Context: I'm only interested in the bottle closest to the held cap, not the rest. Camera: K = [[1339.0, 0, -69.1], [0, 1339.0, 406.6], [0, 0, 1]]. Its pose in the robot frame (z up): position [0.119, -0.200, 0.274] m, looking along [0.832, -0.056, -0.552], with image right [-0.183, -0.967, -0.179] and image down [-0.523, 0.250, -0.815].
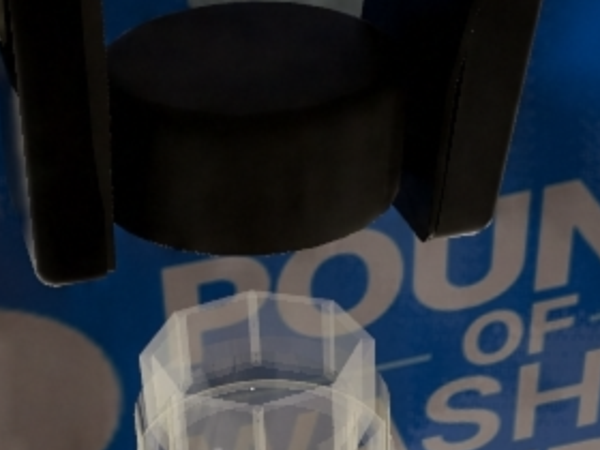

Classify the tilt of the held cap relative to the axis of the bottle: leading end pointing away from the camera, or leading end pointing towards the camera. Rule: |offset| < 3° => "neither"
neither
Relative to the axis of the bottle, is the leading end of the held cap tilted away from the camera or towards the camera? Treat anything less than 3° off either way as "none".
none
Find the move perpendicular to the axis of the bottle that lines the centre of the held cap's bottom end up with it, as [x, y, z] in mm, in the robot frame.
[-0.3, -0.2, 0.0]
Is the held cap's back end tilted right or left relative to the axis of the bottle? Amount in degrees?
4° right
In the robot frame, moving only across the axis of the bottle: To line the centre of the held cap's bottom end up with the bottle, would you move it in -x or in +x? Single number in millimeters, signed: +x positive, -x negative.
-0.3
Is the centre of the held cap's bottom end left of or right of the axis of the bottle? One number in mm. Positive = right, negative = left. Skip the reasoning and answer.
-0.3
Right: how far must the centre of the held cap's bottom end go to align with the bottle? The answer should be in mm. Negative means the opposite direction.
0.3
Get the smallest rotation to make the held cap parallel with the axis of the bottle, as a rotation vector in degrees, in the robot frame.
[-3, 4, 0]
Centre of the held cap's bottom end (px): (241, 180)
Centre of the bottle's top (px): (253, 346)
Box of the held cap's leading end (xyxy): [91, 114, 399, 258]
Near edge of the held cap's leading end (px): (245, 258)
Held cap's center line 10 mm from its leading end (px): (244, 86)
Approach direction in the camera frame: [0.18, 0.81, 0.55]
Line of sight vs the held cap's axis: 62°
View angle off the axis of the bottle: 57°
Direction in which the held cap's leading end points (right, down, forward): [0.11, 0.79, 0.60]
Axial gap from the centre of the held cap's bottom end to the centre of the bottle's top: 19.8 mm
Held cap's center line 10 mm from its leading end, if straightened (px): (236, 85)
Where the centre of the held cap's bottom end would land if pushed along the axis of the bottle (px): (251, 345)
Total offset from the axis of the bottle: 0.3 mm
